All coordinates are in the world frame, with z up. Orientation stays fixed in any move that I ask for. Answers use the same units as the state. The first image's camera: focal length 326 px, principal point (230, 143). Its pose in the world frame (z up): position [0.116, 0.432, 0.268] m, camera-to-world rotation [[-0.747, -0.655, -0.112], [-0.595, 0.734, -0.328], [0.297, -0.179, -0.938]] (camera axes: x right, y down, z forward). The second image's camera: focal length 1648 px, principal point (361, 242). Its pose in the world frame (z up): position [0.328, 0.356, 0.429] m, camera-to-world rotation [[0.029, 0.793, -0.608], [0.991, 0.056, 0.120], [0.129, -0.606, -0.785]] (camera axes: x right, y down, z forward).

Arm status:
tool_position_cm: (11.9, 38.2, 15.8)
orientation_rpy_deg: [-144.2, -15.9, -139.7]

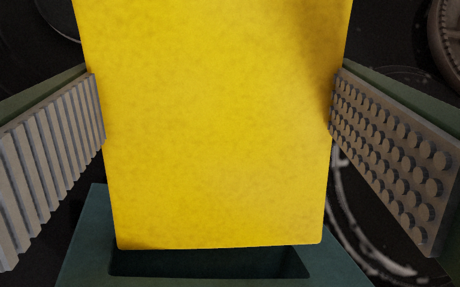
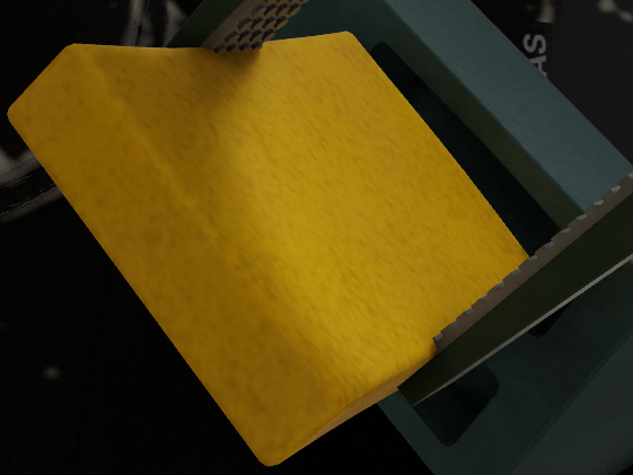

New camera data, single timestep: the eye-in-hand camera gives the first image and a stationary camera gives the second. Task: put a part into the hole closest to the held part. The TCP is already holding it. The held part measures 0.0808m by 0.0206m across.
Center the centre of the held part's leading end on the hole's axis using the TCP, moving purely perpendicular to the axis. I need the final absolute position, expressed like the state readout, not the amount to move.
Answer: (11.9, 38.2, 15.8)
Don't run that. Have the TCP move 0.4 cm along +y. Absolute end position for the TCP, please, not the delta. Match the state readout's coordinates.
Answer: (11.9, 38.6, 15.8)
